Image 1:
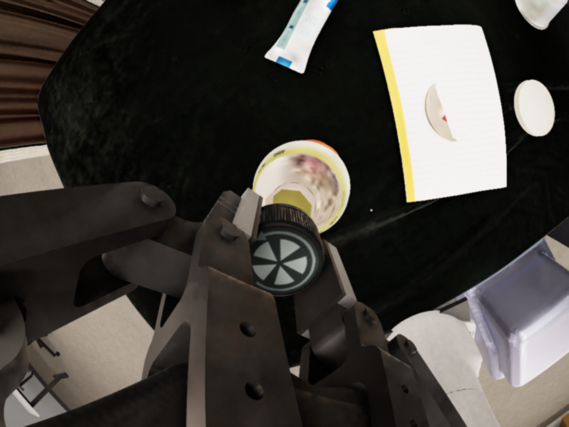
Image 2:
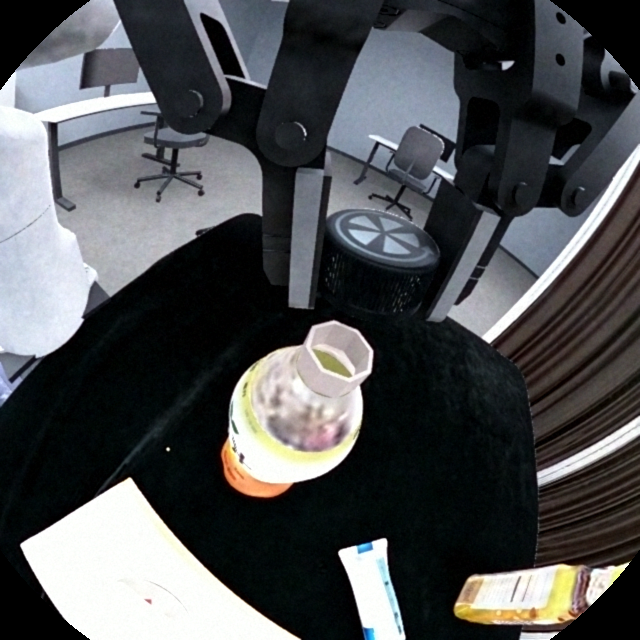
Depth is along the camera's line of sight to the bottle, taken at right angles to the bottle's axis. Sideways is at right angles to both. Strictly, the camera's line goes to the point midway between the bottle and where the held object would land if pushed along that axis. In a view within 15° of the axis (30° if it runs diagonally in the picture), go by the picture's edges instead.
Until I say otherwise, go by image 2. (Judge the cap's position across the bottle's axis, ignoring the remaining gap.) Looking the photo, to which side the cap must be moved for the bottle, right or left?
Right

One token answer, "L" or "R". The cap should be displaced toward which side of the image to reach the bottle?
R

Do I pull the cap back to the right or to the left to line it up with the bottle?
right

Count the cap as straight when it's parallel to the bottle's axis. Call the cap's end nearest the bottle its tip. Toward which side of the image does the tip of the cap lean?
Right

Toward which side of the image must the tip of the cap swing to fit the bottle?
Left

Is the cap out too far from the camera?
Yes

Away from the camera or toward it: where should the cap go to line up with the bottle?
Toward it

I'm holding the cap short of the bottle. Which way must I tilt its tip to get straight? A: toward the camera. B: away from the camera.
A

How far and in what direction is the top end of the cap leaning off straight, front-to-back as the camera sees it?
6.4° toward the camera
